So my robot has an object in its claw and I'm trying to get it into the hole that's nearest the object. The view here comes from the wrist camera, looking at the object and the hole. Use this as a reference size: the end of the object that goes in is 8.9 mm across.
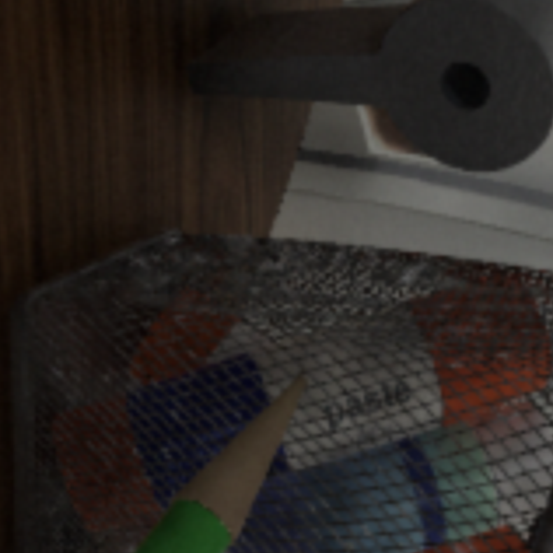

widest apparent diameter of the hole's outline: 53 px
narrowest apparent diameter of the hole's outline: 44 px
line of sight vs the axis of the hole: 21°
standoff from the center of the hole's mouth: 114 mm

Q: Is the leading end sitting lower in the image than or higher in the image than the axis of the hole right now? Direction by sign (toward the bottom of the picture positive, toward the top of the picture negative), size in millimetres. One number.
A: 2
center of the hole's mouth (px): (465, 86)

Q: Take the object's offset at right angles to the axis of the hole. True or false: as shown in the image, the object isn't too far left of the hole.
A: True
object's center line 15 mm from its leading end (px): (245, 461)
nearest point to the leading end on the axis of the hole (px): (298, 360)

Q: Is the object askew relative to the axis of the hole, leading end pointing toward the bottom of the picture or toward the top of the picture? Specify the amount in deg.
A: 12° up

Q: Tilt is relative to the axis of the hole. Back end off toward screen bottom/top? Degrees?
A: Toward screen bottom, 12°
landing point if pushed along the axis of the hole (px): (467, 98)
